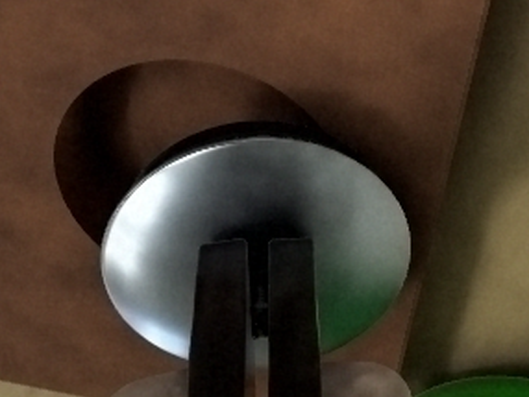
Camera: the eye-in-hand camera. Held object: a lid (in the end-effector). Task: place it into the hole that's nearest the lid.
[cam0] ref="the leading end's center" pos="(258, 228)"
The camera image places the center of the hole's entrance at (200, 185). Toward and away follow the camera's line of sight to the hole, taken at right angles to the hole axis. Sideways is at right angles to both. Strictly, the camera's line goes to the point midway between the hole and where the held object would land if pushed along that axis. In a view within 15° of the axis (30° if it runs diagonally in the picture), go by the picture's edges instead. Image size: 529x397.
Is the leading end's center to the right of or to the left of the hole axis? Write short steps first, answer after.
Leading end at (258, 228), hole at (200, 185)
Gap along the axis ≈ 5.4 mm
Pushed straight in, it lands at (264, 208)
Its miss has a component of 68.2 px to the right
Scale that way ≈ 5.73 px/mm
Offset = 68.2 / 5.73 = 11.9 mm
Answer: right
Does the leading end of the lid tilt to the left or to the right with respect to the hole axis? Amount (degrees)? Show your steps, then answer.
Leading end at (258, 228)
20 mm back along its center line: (260, 313)
If it were straight, that would be at (230, 313)
The difference has a component of 27.9 px to the right
At about 6.4 px/mm, that's 27.9 / 6.4 = 4.4 mm
Its rear end leans asin(4.4 / 20) = 13° that way, so its leading end points to the left
Answer: left, 13 deg
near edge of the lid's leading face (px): (296, 122)
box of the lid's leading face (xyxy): [120, 119, 390, 324]
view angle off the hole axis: 42 deg
